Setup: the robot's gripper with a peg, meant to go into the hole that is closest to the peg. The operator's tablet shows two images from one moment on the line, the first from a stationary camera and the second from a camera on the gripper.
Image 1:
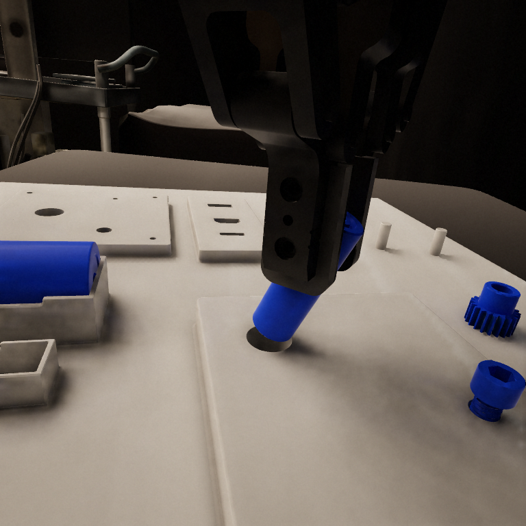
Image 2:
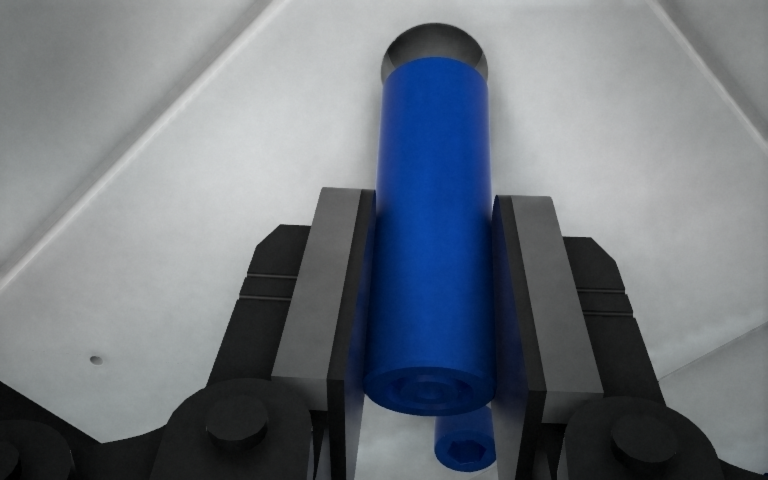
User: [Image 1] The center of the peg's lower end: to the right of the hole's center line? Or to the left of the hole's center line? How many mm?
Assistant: 0.6 mm right
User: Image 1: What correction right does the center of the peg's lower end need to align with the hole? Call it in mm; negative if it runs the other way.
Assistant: -0.6
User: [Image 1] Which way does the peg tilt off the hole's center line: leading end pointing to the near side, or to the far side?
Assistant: far side
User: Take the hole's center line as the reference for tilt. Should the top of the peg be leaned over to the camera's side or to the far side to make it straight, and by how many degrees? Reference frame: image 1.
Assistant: To the far side, 9 degrees.
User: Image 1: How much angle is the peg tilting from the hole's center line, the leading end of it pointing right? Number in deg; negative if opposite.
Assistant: -19
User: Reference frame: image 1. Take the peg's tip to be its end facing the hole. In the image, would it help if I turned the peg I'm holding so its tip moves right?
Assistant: Yes
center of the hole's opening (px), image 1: (269, 337)
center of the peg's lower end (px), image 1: (272, 325)
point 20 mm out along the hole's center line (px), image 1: (275, 290)
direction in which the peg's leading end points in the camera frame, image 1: [-0.41, 0.75, 0.53]
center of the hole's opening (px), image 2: (434, 75)
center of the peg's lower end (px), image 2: (435, 94)
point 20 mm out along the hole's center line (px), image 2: (432, 135)
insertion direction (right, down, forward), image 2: [0.06, -0.58, 0.81]
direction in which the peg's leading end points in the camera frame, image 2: [0.05, -0.83, 0.55]
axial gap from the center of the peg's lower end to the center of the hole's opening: 5.7 mm
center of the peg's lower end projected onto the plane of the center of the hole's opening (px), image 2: (435, 78)
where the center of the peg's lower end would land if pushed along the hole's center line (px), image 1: (270, 337)
